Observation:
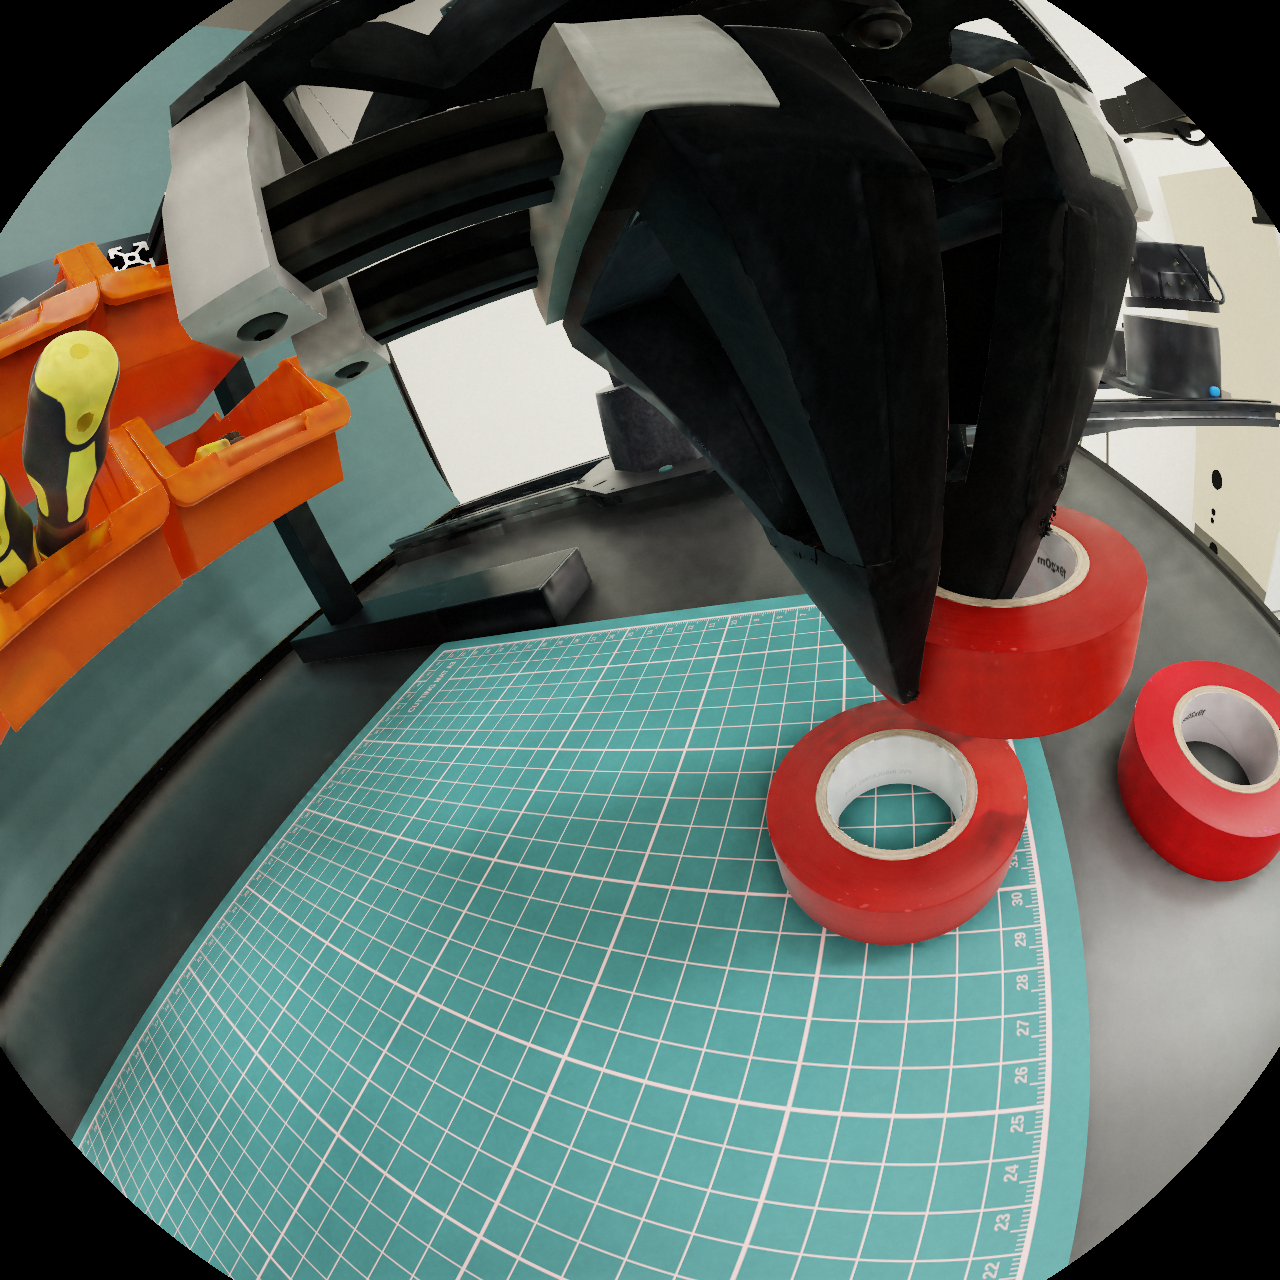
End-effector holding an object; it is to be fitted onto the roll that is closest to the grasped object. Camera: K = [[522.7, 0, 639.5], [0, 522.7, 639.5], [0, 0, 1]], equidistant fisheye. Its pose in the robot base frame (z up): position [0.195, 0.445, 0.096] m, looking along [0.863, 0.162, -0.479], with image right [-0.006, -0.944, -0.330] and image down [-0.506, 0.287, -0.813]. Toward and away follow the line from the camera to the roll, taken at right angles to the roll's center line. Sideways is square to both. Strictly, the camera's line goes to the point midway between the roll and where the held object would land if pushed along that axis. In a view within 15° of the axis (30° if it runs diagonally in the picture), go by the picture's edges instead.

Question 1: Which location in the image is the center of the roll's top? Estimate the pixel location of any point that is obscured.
(897, 786)

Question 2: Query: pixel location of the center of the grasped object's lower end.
(996, 637)

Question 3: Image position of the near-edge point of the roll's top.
(870, 910)

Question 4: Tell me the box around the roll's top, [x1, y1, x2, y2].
[765, 695, 1029, 908]

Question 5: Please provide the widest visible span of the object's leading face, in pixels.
271 px

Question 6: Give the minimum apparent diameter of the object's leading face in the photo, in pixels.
174 px

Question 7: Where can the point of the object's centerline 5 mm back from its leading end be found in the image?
(997, 617)

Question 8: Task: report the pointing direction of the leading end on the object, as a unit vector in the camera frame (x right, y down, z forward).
[0.35, 0.81, 0.47]

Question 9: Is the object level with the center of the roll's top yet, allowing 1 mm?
No

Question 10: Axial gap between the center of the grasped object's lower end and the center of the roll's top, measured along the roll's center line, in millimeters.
27 mm

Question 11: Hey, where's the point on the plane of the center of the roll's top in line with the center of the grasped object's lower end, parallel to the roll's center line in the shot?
(988, 731)

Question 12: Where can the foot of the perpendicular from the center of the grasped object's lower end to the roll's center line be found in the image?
(895, 694)

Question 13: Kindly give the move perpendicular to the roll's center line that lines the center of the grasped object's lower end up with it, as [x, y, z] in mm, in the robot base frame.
[-5.7, 26.7, 0.0]

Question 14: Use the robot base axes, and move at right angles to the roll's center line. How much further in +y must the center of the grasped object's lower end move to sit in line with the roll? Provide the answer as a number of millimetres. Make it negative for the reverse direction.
+27

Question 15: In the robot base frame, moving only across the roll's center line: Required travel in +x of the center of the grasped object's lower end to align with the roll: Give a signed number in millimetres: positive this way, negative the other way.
-6

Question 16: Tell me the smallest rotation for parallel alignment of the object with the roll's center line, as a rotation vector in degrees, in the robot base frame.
[1, -1, 0]

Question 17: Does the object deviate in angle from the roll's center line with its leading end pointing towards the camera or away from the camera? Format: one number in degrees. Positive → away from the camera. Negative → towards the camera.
0

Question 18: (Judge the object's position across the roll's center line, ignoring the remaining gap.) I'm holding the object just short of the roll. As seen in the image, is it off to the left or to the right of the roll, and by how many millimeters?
To the right, 21 mm

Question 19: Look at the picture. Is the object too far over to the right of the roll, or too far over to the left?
right

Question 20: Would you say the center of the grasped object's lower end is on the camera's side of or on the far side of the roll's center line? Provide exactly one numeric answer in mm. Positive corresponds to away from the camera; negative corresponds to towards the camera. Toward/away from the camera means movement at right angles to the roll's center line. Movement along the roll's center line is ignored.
+18

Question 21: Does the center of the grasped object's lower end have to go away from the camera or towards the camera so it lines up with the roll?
Towards

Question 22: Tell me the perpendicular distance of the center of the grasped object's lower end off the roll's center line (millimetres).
27 mm
